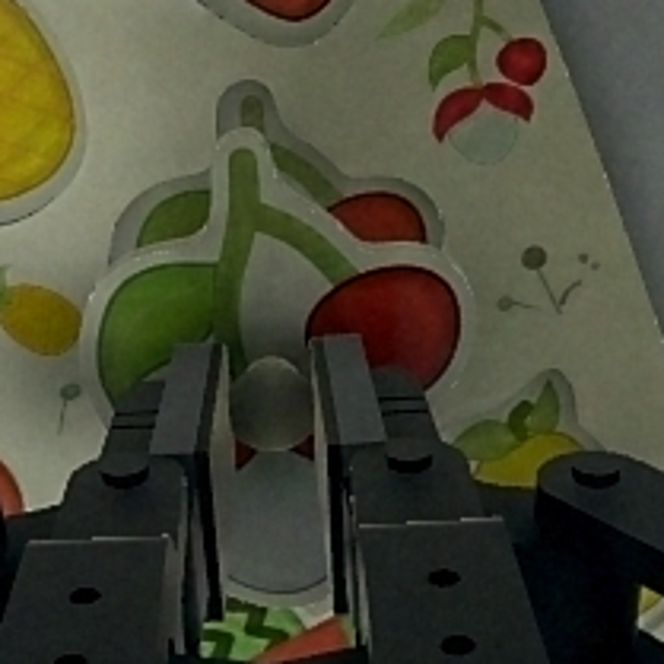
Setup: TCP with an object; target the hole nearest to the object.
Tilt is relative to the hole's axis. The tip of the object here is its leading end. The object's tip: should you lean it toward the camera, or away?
away
